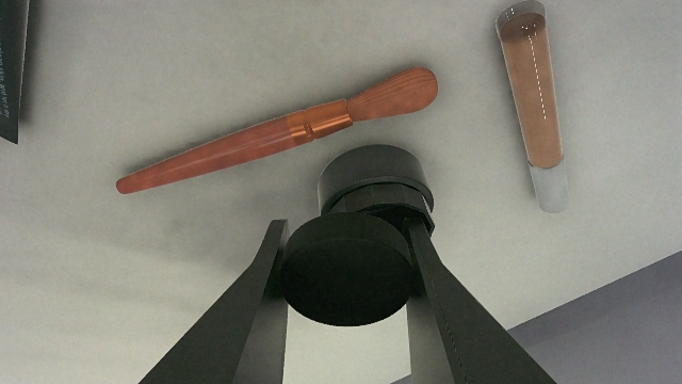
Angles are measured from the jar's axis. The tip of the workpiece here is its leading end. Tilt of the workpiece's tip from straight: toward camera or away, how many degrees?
Away, 14°
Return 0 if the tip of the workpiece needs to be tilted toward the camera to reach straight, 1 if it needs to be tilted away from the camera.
0
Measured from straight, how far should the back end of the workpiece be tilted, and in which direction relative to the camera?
14°, away from the camera
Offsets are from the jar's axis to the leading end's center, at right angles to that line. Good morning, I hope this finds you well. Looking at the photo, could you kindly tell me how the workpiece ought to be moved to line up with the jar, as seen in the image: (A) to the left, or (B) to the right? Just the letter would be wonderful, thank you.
B
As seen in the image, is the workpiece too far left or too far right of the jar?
Too far left
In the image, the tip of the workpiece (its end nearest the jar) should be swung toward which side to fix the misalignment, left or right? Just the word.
left
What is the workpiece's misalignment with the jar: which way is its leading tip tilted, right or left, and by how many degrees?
Right, 5 degrees
